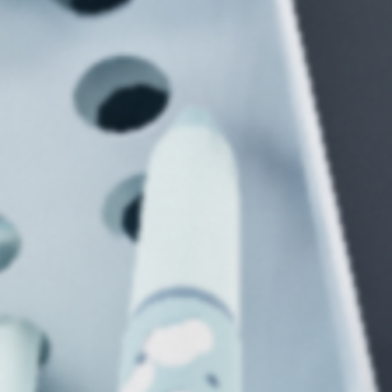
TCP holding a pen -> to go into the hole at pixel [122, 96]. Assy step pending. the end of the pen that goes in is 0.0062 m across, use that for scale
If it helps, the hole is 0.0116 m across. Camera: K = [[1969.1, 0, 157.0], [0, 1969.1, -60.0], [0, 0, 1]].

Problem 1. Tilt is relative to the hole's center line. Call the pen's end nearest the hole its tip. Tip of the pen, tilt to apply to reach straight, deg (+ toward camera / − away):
10°
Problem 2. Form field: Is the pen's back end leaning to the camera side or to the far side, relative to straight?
The back end leans 10° to the camera side.
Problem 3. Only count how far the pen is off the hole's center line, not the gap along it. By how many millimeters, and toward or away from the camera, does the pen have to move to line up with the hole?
2 mm toward the camera.
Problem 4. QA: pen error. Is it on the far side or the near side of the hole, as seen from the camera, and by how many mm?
Far side, 2 mm
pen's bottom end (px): [195, 111]
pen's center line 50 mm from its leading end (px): [184, 334]
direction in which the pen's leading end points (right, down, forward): [0.04, -0.34, 0.94]
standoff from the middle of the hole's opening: 3 mm
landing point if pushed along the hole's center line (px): [192, 95]
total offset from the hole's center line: 8 mm
